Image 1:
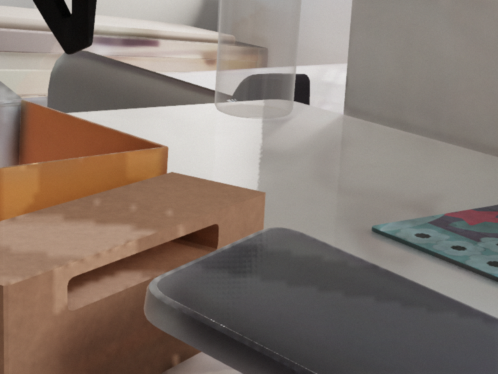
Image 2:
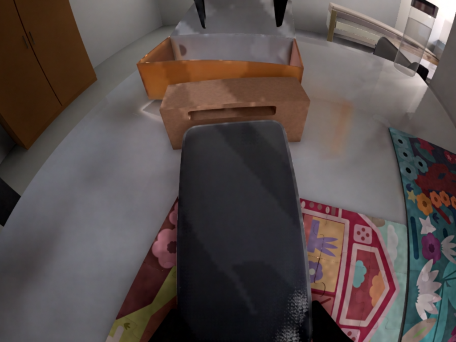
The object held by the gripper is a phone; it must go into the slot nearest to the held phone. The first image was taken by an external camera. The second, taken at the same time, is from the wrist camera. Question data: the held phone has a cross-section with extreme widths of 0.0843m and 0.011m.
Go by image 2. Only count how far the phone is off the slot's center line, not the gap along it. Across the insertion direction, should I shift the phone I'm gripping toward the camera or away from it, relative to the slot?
I should shift it away from the camera.

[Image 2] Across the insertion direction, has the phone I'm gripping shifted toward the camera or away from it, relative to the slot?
It has shifted toward the camera.

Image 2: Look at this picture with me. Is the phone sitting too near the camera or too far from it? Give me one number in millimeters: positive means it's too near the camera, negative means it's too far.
+6 mm

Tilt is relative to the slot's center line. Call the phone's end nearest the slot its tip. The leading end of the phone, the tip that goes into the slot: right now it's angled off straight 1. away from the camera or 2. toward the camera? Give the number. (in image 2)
2

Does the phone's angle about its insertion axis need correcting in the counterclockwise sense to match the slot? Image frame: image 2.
No.
